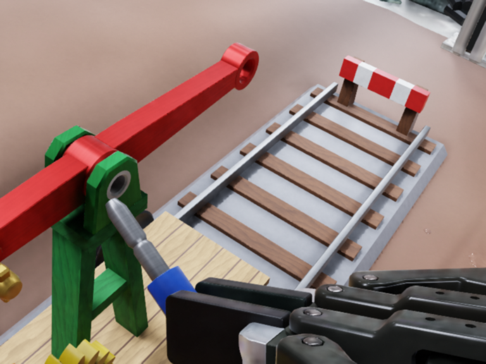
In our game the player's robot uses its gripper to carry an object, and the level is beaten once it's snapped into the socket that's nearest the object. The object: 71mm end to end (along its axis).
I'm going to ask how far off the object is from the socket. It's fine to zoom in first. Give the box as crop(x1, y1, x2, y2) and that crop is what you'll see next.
crop(50, 130, 210, 290)
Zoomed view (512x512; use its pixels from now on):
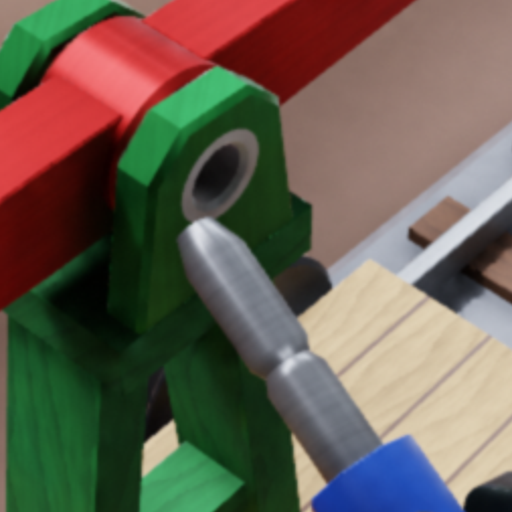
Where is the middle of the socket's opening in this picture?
(219, 176)
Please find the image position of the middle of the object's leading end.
(195, 229)
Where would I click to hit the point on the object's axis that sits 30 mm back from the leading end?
(352, 459)
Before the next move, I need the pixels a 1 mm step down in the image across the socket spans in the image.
9.1
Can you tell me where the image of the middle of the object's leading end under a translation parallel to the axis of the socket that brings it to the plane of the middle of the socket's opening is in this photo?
(163, 209)
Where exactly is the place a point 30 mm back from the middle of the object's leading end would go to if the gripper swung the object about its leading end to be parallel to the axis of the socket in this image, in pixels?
(414, 374)
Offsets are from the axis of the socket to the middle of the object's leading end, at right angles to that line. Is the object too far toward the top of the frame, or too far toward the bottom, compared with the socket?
Too far toward the bottom
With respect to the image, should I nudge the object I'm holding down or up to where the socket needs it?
up
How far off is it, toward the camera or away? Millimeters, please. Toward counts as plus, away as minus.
+5.8 mm
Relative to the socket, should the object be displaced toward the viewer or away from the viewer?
Away from the viewer
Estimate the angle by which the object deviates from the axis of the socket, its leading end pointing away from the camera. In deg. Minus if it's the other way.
-10
